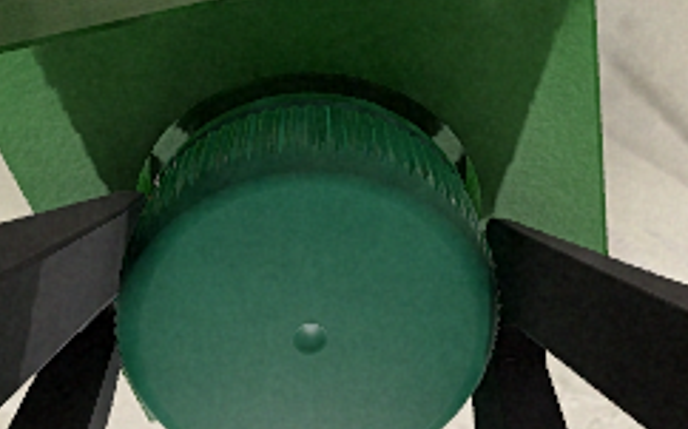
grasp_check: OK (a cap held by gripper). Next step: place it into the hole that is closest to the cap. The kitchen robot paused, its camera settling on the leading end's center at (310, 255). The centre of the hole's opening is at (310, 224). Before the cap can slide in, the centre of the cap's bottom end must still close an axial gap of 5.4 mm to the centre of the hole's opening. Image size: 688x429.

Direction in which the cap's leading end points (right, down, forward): [-0.07, -0.36, 0.93]
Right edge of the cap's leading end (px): (476, 252)

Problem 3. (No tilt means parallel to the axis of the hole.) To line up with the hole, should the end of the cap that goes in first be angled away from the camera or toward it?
toward

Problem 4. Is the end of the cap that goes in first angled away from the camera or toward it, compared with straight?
away
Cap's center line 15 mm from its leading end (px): (312, 317)
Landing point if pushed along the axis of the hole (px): (310, 228)
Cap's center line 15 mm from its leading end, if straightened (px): (310, 342)
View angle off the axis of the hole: 38 degrees

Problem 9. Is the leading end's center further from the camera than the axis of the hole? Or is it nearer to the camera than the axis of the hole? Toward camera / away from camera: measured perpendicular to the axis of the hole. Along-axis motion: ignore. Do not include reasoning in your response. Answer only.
Further
